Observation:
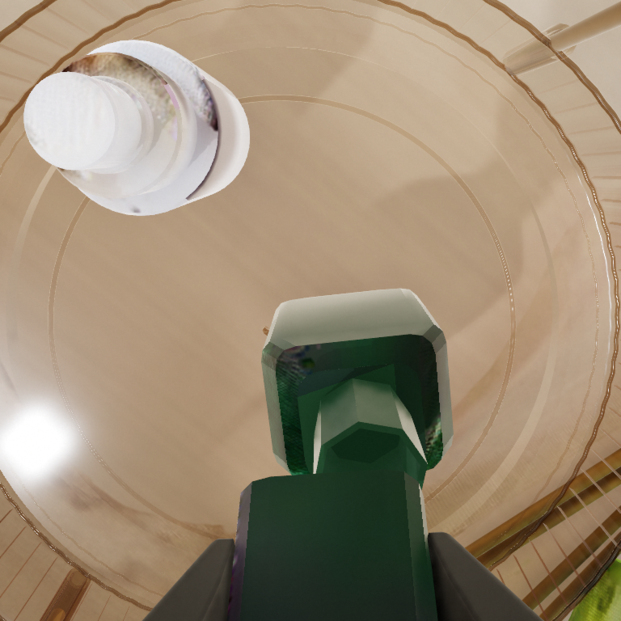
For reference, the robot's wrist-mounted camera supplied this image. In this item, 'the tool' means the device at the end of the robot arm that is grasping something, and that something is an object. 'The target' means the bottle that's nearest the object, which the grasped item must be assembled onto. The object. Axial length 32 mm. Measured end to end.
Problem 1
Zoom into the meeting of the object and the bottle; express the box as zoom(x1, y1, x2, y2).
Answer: zoom(200, 321, 500, 621)
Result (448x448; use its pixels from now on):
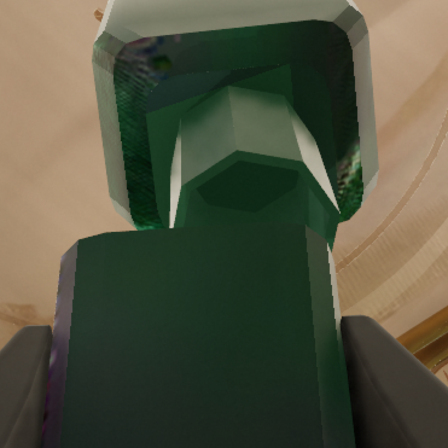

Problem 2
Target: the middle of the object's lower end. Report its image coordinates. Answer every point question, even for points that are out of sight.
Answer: (201, 329)

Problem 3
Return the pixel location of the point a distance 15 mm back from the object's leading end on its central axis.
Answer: (202, 437)

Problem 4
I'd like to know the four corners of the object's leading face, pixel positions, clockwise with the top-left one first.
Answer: (50, 235), (332, 217), (340, 414), (85, 428)

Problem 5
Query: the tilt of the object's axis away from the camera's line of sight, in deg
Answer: 44 degrees

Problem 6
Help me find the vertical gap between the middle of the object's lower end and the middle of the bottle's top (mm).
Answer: 28.8 mm

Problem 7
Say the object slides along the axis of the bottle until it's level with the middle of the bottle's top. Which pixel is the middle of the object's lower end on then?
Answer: (197, 221)

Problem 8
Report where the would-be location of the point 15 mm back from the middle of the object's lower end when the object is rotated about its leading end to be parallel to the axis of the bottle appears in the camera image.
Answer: (204, 407)

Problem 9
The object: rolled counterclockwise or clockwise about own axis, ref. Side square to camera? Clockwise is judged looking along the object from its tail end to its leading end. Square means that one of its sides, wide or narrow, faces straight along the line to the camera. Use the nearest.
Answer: Counterclockwise

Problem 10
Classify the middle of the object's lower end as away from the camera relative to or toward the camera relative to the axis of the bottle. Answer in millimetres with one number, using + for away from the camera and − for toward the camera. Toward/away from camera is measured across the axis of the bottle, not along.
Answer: -2.1

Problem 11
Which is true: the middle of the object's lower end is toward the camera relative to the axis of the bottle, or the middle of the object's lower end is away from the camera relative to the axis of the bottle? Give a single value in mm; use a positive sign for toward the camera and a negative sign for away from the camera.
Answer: +2.1

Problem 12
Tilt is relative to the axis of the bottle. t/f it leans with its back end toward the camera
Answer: false

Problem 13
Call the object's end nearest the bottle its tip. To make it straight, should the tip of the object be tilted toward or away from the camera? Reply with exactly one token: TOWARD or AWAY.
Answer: AWAY

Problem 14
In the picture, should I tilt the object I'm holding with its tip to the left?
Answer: Yes

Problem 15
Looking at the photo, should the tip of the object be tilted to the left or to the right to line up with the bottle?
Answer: To the left.

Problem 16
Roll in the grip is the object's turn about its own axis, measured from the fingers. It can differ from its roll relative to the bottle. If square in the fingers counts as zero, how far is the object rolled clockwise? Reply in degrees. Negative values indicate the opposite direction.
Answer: -4

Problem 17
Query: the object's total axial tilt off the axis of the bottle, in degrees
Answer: 14 degrees
